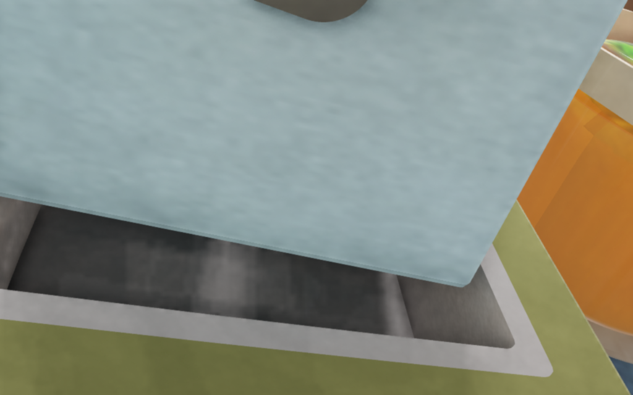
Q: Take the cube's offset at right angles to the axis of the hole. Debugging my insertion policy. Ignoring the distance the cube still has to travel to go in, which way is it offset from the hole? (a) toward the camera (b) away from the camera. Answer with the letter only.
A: b
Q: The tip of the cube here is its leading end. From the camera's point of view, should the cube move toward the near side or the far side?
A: Toward the near side.
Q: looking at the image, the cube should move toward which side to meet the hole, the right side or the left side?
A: the right side
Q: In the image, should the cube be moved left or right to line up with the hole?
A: Right
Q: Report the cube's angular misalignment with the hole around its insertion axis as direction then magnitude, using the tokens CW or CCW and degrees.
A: CW 5
